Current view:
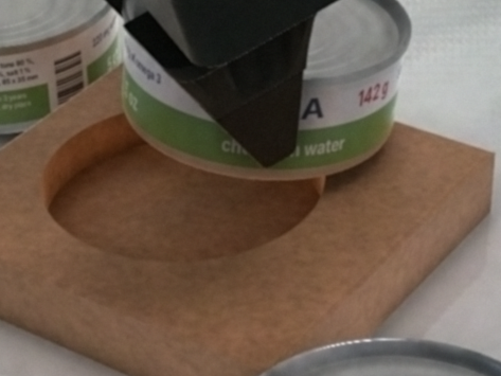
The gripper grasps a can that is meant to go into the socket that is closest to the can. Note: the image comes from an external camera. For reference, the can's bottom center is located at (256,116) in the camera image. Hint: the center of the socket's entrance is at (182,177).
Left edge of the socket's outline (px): (41,182)
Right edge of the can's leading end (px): (387,124)
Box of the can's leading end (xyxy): [125, 56, 387, 183]
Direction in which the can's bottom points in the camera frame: [-0.07, 0.83, 0.56]
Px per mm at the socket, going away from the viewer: 1.9
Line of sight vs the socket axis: 56°
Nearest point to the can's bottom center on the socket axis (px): (181,158)
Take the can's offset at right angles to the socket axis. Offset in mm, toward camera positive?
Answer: -22.0 mm
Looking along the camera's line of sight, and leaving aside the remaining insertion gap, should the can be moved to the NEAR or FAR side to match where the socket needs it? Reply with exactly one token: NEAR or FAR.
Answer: NEAR
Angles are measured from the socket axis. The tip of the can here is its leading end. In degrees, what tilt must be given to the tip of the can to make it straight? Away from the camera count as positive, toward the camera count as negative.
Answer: +3°
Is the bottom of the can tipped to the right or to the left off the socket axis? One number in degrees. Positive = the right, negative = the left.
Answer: -6
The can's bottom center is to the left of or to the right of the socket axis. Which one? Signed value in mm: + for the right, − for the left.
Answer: 23.0
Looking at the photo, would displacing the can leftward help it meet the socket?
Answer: Yes
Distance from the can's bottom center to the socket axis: 31.9 mm
